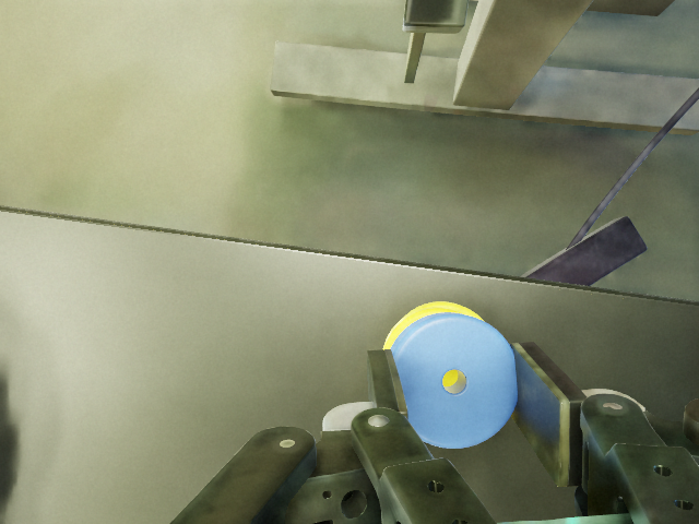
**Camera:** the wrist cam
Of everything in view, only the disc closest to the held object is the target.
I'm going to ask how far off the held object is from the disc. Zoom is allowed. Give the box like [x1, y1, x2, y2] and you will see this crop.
[290, 250, 520, 480]
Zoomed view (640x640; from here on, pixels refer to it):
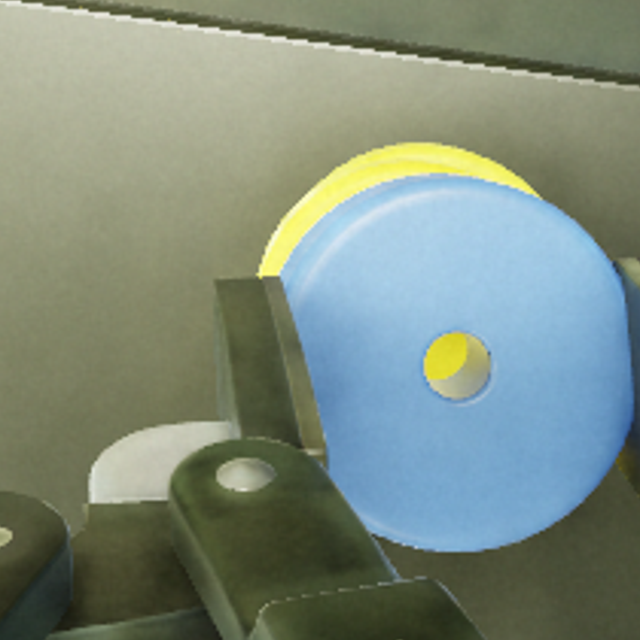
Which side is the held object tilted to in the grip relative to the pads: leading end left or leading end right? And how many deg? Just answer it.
0 degrees
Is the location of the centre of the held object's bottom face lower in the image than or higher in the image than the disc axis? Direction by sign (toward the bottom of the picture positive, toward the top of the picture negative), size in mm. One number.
-0.1
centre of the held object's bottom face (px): (436, 348)
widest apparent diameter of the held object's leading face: 354 px
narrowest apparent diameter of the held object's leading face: 349 px
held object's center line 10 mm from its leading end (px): (456, 365)
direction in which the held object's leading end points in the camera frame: [-0.04, 0.03, 1.00]
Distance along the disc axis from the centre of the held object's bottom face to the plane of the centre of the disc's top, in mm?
Unclear from nearly end-on: roughly 15 to 35 mm. A look from the side would settle it.
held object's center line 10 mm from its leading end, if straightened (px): (447, 365)
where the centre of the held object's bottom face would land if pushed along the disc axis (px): (417, 320)
